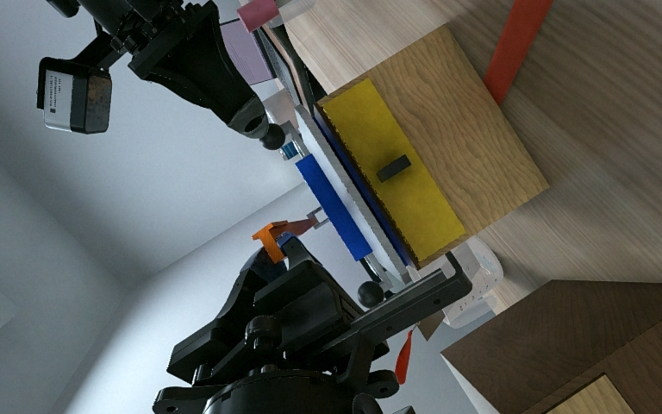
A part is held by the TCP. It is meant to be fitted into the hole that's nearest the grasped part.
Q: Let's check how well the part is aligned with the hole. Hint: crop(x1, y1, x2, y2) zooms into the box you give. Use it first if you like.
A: crop(260, 180, 360, 280)
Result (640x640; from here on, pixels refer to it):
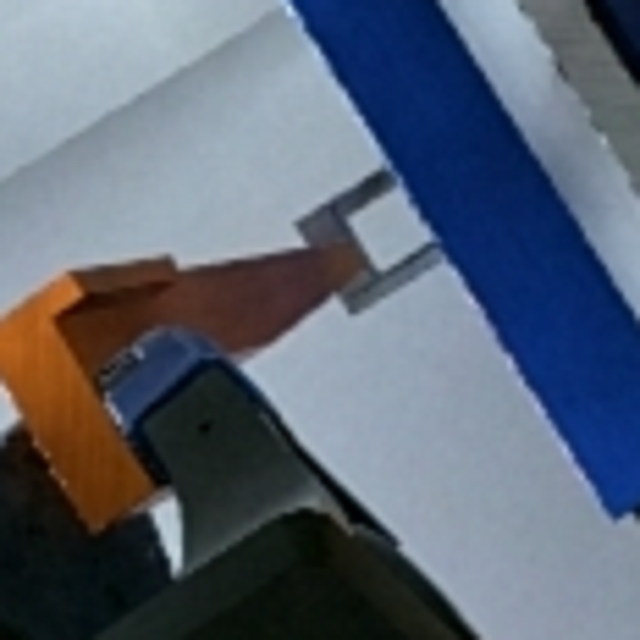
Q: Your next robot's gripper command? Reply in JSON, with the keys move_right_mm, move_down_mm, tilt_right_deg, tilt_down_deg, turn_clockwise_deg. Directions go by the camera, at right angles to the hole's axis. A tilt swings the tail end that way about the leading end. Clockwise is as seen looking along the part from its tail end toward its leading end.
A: {"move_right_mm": 7.8, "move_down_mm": -6.2, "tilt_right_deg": 15, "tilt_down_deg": -3, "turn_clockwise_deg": 1}
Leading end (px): [338, 269]
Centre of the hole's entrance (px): [393, 225]
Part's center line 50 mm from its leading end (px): [216, 295]
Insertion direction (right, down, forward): [-0.02, 0.03, 1.00]
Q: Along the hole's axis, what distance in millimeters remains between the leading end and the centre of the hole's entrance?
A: Can't tell exactly when looking along the axis: probably 0 to 29 mm. A side view would settle it.
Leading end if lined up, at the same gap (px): [393, 225]
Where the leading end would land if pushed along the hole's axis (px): [338, 269]
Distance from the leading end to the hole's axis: 10 mm
